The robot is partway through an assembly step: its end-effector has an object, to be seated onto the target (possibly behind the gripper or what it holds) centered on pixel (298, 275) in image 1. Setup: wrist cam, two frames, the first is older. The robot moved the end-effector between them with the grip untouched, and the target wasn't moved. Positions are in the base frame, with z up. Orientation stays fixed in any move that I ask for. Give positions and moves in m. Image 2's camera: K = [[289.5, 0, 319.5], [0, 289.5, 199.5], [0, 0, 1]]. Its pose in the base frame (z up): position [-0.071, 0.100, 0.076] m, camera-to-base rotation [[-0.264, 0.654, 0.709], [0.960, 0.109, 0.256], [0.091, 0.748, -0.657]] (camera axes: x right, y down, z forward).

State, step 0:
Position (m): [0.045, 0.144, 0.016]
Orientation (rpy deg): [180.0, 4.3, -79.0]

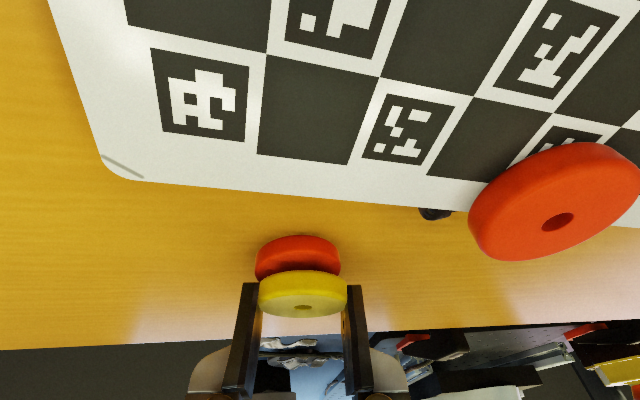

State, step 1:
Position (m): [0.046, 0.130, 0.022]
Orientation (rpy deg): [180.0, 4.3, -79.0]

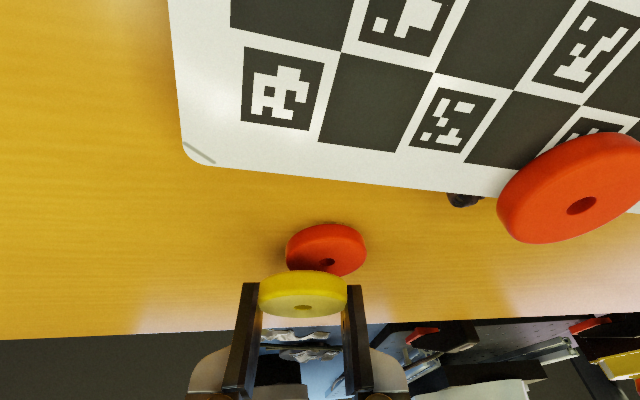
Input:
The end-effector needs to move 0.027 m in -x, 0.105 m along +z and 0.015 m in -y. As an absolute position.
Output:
[0.019, 0.115, 0.127]
